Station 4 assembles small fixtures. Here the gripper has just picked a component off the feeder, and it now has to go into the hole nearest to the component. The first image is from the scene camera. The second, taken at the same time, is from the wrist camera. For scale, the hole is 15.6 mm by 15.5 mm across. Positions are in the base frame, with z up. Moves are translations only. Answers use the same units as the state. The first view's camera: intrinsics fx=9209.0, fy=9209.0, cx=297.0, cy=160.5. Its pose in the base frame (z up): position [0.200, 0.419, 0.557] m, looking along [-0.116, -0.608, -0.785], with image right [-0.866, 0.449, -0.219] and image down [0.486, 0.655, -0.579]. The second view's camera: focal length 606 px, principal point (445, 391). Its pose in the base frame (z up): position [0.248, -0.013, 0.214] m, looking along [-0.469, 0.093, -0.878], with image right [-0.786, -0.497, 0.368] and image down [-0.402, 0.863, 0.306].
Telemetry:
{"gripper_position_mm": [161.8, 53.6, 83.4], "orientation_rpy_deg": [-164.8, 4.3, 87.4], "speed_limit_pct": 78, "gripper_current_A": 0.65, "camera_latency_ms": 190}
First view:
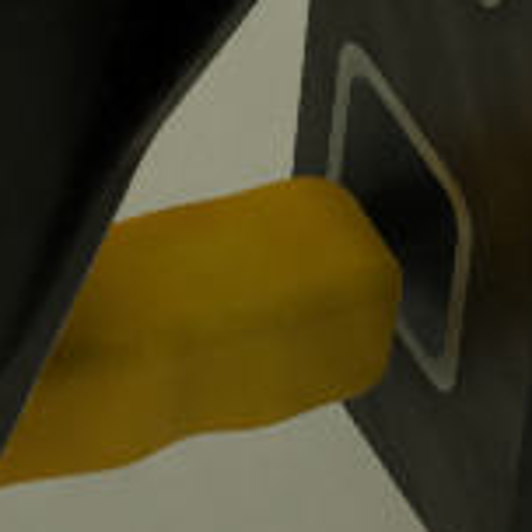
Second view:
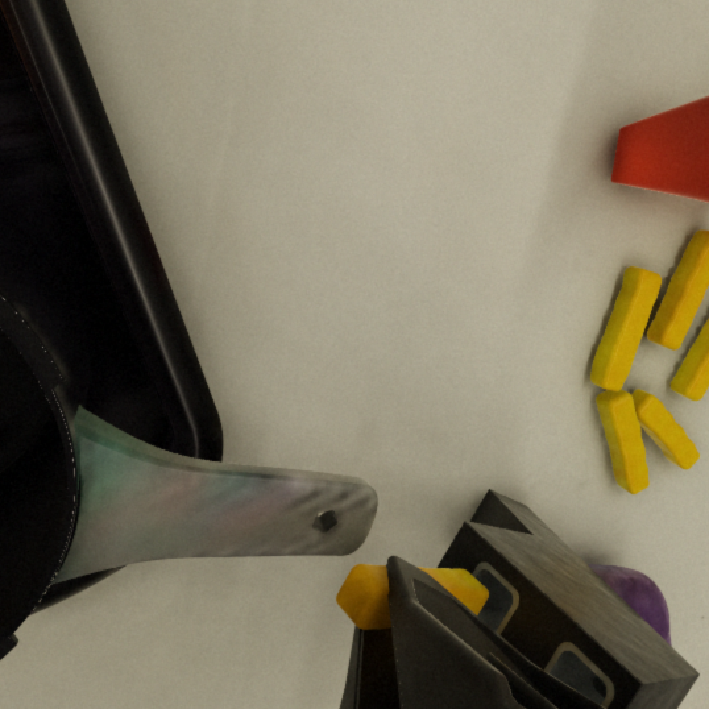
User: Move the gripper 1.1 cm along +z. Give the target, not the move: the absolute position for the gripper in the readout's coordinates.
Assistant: [161.8, 53.6, 94.4]
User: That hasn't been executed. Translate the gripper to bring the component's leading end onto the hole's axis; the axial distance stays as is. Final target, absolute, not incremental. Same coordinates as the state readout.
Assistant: [160.5, 52.6, 87.3]
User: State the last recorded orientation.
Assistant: [-164.8, 4.3, 87.4]
